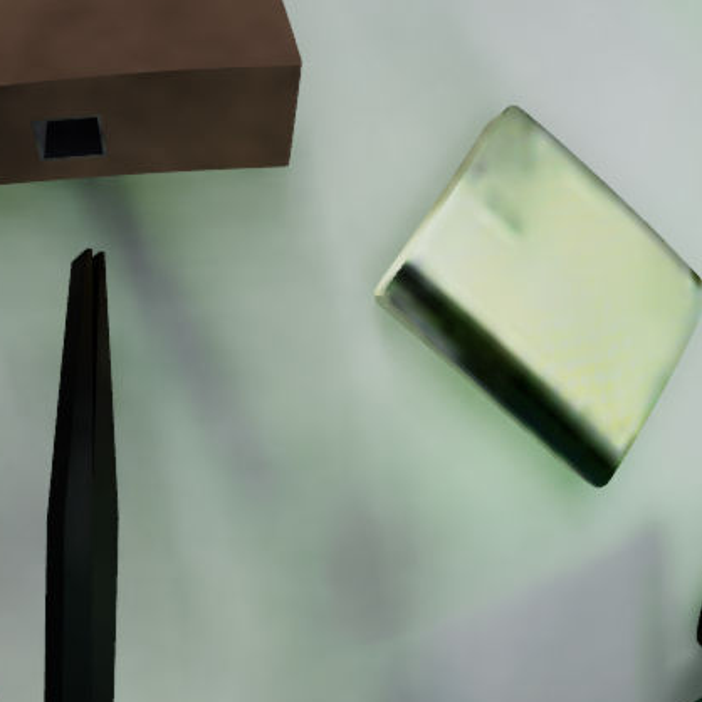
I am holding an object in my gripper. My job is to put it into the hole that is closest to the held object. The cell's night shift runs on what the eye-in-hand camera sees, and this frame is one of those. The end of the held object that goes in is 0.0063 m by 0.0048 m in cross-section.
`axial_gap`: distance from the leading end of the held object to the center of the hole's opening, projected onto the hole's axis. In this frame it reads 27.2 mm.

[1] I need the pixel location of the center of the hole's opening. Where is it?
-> (69, 138)
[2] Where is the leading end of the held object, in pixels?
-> (87, 257)
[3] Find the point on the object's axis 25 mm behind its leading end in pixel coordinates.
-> (84, 426)
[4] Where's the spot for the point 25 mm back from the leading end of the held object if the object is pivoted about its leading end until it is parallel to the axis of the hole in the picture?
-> (84, 421)
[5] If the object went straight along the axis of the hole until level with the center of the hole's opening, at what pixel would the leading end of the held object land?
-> (90, 123)
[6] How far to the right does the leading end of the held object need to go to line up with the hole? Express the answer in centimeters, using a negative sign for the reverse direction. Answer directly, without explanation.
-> -0.3
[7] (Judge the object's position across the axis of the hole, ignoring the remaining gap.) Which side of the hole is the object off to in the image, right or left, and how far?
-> Right, 3 mm
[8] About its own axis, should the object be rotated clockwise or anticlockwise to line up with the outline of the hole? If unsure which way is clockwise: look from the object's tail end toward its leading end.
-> anticlockwise
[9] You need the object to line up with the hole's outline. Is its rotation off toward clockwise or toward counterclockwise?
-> It's off toward clockwise.
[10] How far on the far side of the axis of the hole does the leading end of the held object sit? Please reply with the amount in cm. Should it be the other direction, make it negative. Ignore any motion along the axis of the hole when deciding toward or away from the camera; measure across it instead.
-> -0.4
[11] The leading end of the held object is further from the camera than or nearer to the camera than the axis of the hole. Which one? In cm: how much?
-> 0.4 cm nearer
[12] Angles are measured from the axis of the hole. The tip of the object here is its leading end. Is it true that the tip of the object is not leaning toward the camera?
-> No
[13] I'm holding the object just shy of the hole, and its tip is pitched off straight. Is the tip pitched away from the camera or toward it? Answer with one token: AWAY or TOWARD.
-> TOWARD
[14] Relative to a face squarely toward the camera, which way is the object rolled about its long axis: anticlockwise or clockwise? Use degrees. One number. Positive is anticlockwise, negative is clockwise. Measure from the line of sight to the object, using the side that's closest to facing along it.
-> -28.9
